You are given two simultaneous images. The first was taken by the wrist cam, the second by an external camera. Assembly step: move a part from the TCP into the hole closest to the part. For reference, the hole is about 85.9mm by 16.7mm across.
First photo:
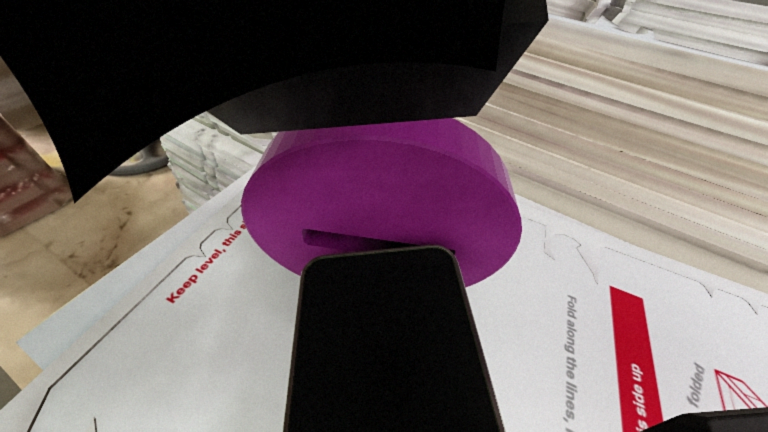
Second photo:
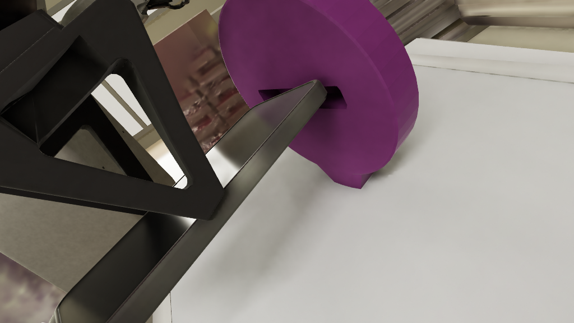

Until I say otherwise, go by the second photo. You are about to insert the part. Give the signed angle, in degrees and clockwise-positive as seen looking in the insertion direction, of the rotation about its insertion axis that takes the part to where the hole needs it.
+10°

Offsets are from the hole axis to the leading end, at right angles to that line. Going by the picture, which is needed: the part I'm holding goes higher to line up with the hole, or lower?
lower

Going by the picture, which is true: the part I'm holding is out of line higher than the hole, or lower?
higher

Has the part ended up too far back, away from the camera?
No

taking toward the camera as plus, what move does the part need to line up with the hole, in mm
-2 mm

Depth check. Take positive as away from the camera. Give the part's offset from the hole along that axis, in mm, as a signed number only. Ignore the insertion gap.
-2

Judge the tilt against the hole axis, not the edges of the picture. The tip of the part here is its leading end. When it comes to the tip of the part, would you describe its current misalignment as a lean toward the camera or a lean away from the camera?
Away

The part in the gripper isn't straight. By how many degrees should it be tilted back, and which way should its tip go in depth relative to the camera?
9°, tip toward the camera
